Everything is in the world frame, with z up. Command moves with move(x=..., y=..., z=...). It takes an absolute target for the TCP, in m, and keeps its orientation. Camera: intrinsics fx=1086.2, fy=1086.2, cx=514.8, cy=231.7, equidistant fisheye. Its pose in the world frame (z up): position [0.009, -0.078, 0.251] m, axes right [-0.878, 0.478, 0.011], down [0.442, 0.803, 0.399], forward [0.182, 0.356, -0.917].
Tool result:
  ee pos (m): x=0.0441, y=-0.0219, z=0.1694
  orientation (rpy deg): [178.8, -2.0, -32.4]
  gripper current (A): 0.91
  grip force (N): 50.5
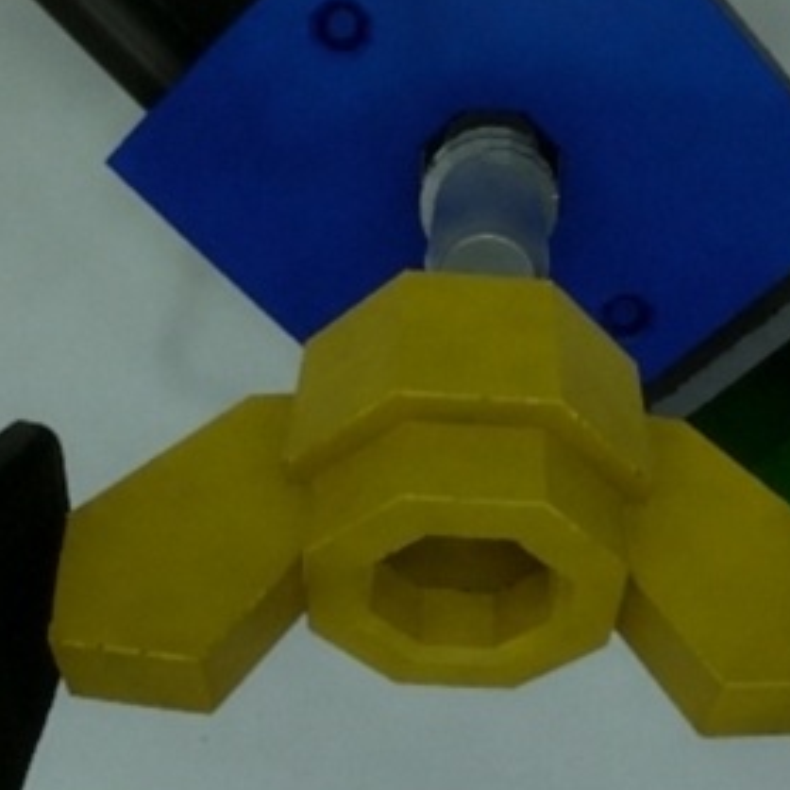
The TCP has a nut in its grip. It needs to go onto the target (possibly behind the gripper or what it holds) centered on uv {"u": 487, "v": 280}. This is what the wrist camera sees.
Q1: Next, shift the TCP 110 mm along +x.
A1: move(x=0.1541, y=-0.0219, z=0.1694)
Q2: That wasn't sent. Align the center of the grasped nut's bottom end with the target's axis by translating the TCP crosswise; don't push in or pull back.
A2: move(x=0.0414, y=-0.0229, z=0.1694)
